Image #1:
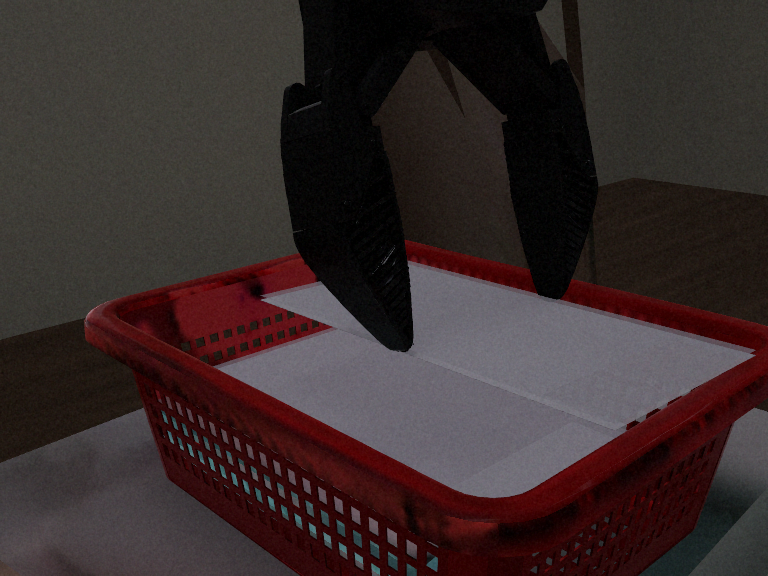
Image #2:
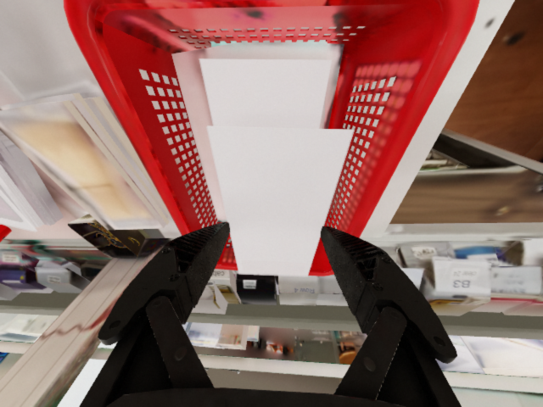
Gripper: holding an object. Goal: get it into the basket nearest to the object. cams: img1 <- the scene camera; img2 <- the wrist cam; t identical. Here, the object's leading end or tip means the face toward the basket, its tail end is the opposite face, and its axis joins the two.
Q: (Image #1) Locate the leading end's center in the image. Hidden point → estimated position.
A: [483, 325]
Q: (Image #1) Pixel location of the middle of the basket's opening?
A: [413, 325]
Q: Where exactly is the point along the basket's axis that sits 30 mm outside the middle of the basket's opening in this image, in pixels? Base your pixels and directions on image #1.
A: [414, 253]
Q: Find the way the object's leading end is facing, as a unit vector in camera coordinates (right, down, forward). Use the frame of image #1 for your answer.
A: [0.00, 0.96, 0.28]
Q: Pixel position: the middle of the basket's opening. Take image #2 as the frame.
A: [263, 201]
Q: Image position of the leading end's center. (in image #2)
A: [275, 227]
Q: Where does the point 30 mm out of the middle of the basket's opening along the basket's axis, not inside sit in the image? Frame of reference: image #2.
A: [259, 227]
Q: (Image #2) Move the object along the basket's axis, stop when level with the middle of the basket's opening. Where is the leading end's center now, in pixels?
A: [275, 223]
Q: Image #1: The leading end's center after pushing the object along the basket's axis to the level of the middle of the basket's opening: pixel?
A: [482, 335]
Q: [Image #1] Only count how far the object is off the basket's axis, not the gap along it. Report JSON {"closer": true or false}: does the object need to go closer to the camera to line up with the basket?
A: {"closer": false}
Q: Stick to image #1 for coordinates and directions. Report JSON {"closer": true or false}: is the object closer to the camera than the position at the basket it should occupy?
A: {"closer": true}
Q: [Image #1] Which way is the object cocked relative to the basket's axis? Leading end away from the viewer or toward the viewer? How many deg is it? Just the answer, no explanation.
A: 1.5 degrees toward
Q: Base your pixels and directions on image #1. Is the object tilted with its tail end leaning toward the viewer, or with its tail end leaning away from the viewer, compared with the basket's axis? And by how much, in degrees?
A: 1.5 degrees away
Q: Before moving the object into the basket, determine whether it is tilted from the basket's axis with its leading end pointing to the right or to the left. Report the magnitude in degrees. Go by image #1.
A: 0.2 degrees left
